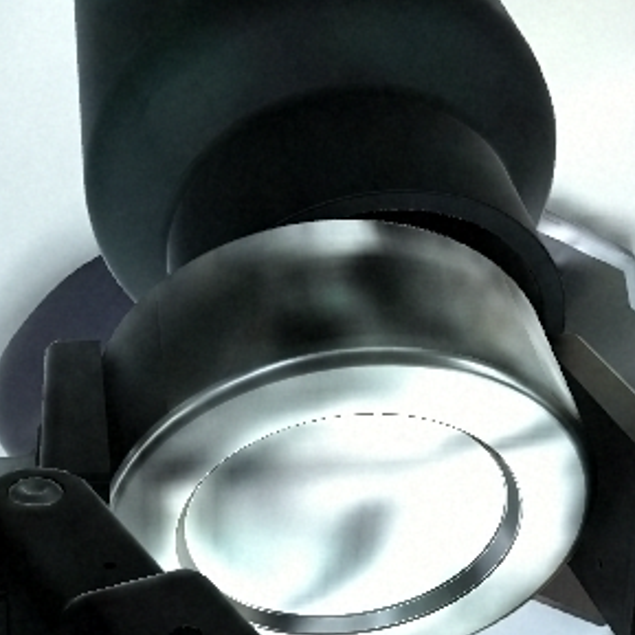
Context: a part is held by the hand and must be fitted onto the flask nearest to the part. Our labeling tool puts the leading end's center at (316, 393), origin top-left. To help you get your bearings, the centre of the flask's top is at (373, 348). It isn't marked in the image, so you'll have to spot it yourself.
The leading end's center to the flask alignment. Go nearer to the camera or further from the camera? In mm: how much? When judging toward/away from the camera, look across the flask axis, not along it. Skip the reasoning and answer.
nearer, 2.0 mm
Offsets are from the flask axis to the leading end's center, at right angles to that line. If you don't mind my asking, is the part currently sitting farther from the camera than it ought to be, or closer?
farther
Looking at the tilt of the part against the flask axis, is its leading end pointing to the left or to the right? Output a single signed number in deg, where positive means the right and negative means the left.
+1
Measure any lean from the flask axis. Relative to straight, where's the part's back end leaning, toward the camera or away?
It's leaning away from the camera.
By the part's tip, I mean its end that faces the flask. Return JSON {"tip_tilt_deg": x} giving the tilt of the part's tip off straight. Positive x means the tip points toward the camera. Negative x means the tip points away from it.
{"tip_tilt_deg": 2}
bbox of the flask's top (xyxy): [181, 191, 568, 481]
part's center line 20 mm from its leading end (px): (344, 520)
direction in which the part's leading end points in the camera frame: [-0.03, -0.61, 0.79]
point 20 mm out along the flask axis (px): (410, 466)
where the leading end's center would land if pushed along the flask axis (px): (312, 376)
